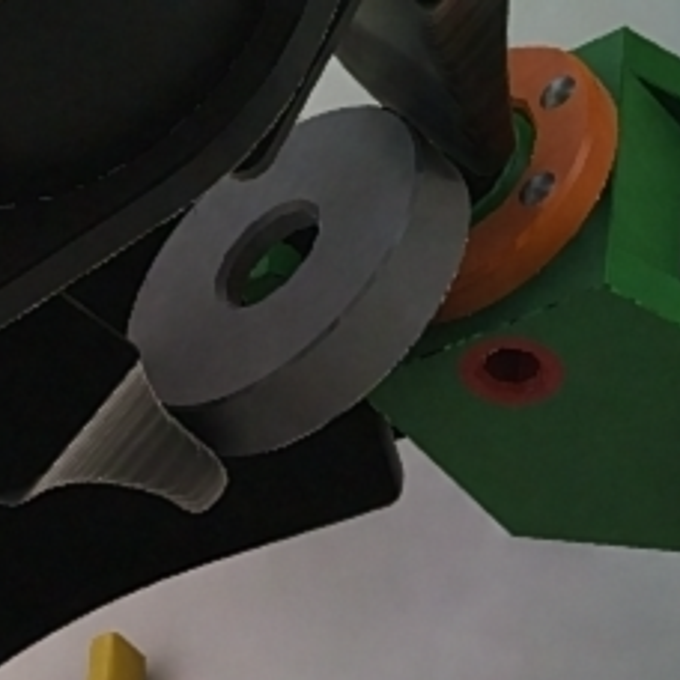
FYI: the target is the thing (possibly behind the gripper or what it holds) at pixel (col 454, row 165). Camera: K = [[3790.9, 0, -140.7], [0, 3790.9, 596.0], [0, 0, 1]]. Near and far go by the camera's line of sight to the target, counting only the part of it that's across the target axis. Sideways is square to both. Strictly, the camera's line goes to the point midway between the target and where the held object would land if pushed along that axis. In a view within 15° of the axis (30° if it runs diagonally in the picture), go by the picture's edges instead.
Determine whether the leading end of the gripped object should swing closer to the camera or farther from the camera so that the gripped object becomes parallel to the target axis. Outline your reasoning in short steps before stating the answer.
Leading end at (320, 304)
10 mm back along its center line: (269, 256)
If it were straight, that would be at (272, 257)
The difference has a component of 3.2 px farther from the camera
At about 4.45 px/mm, that's 3.2 / 4.45 = 0.7 mm
Its tail end leans asin(0.7 / 10) = 4° that way, so its leading end points closer to the camera
=> Farther
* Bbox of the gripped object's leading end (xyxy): [176, 154, 473, 458]
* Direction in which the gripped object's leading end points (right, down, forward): [0.69, 0.56, 0.47]
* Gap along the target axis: 4.4 mm
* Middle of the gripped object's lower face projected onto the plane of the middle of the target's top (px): (341, 324)
